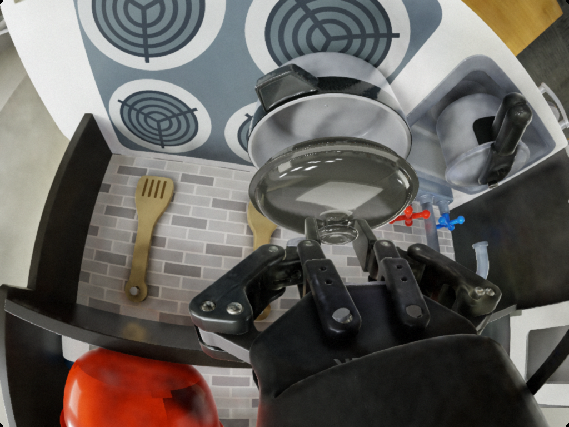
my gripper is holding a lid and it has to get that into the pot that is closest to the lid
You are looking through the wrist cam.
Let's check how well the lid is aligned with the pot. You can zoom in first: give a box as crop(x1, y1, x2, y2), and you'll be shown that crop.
crop(180, 0, 480, 300)
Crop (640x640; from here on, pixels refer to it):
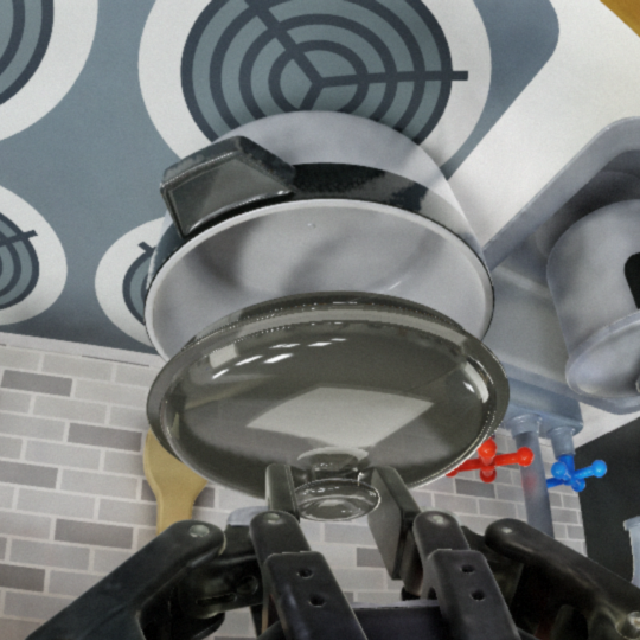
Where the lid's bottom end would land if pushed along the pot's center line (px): [324, 345]
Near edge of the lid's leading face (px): [319, 289]
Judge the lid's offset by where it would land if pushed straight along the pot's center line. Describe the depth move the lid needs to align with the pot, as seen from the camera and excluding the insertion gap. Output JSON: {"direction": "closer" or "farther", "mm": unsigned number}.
{"direction": "closer", "mm": 8}
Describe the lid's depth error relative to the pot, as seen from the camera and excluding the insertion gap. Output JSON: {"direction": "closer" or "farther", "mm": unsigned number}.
{"direction": "farther", "mm": 8}
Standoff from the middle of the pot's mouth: 23 mm
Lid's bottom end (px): [327, 401]
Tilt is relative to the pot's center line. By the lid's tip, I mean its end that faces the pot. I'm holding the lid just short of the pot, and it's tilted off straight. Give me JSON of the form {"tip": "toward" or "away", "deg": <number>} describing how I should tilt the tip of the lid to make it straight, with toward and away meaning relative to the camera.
{"tip": "toward", "deg": 4}
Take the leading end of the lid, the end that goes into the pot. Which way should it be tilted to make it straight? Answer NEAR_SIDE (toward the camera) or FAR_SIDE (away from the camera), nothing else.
NEAR_SIDE
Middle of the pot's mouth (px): [321, 332]
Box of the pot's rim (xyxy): [154, 208, 485, 406]
